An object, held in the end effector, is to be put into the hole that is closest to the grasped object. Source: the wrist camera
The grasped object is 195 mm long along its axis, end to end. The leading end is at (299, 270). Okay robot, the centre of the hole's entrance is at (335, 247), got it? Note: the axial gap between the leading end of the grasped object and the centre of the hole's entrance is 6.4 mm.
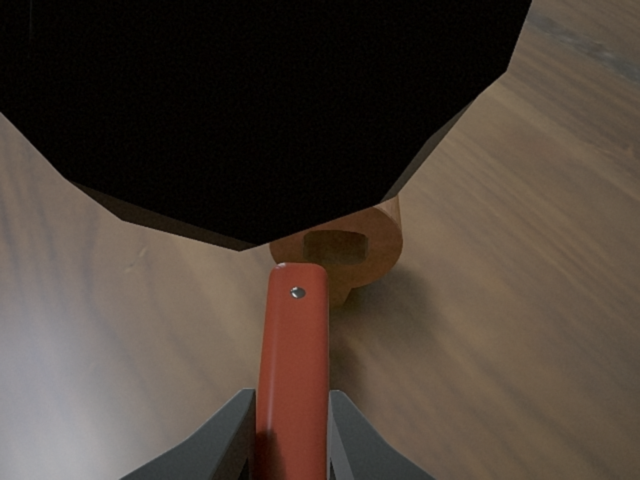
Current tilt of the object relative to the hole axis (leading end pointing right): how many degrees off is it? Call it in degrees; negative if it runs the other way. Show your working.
Leading end at (299, 270)
50 mm back along its center line: (291, 425)
If it were straight, that would be at (287, 431)
The difference has a component of 3.9 px right
At about 4.31 px/mm, that's 3.9 / 4.31 = 0.9 mm
Its tail end leans asin(0.9 / 50) = 1° that way, so its leading end points left
=> -1
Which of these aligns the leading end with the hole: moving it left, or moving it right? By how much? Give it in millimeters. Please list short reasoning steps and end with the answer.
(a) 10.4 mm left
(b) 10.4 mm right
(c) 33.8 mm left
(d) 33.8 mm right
Leading end at (299, 270), hole at (335, 247)
Gap along the axis ≈ 6.4 mm
Pushed straight in, it lands at (300, 254)
Its miss has a component of 34.8 px left
Scale that way ≈ 3.35 px/mm
Offset = 34.8 / 3.35 = 10.4 mm
=> b
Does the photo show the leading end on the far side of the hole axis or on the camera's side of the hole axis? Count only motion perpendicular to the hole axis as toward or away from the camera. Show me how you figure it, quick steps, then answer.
Leading end at (299, 270), hole at (335, 247)
Gap along the axis ≈ 6.4 mm
Pushed straight in, it lands at (300, 254)
Its miss has a component of 8.3 px away from the camera
Scale that way ≈ 2.3 px/mm
Offset = 8.3 / 2.3 = 3.6 mm
=> Far side
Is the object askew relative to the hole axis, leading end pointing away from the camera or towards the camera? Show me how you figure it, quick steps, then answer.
If it were straight, the object would be seen about 49° from end-on
It's seen about 45° from end-on
Its tail end leans 49 - 45 = 4° towards the camera, so its leading end points away from the camera
=> Away
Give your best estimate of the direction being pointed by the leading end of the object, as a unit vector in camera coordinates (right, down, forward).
[0.01, -0.67, 0.74]
